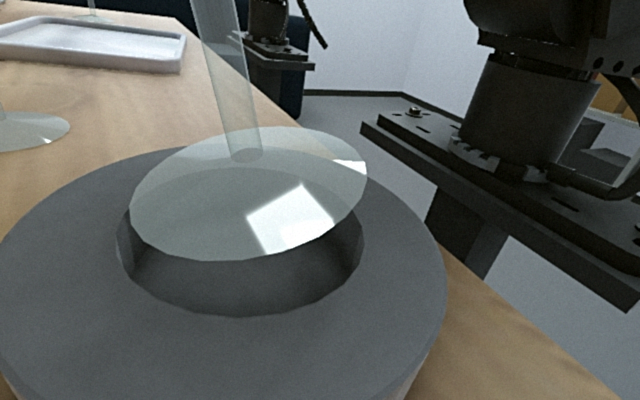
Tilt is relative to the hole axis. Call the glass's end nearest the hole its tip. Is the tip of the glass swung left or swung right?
It's swung right.
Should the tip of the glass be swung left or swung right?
It should be swung left.
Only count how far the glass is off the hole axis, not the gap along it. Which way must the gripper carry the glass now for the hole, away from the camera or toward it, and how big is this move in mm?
Toward the camera, 0.9 mm.
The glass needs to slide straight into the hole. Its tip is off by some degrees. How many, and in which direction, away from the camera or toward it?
4 degrees, away from the camera.
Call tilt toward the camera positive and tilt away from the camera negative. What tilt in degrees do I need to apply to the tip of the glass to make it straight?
+4°
